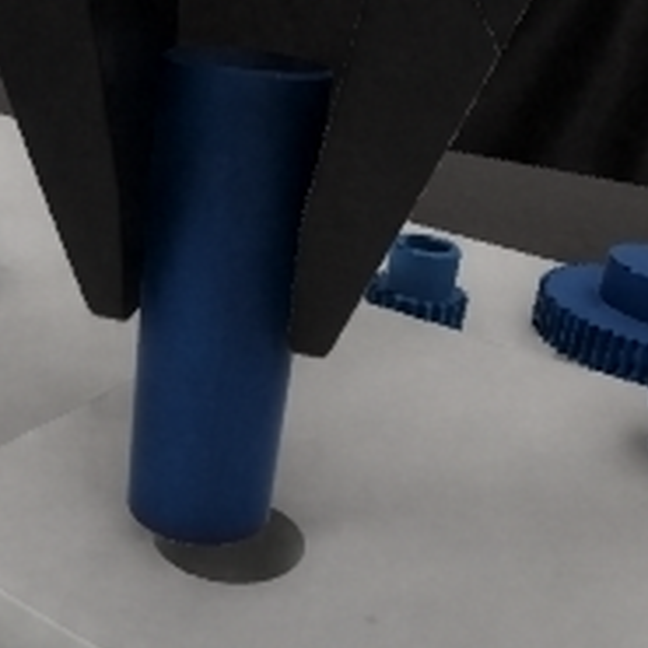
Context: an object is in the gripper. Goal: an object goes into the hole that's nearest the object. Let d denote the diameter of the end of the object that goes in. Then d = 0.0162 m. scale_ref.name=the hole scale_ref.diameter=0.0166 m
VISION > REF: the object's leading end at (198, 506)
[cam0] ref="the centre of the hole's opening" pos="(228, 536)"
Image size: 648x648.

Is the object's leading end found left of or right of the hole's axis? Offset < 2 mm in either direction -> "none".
left
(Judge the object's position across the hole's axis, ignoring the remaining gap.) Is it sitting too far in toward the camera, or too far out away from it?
Too far out away from it
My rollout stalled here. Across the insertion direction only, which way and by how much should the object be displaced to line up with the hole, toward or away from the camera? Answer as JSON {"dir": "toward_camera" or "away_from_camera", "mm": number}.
{"dir": "toward_camera", "mm": 2.7}
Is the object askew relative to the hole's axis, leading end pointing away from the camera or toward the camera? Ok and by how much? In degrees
away, 1°
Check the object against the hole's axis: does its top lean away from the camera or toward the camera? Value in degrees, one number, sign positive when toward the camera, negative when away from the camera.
1
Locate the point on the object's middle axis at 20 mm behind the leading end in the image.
(215, 346)
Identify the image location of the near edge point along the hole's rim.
(224, 582)
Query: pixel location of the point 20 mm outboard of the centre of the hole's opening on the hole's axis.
(250, 376)
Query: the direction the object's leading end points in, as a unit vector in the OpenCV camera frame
[-0.12, 0.96, 0.27]
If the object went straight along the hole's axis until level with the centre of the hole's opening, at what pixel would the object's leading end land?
(197, 518)
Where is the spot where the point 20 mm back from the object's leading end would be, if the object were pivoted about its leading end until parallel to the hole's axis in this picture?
(217, 345)
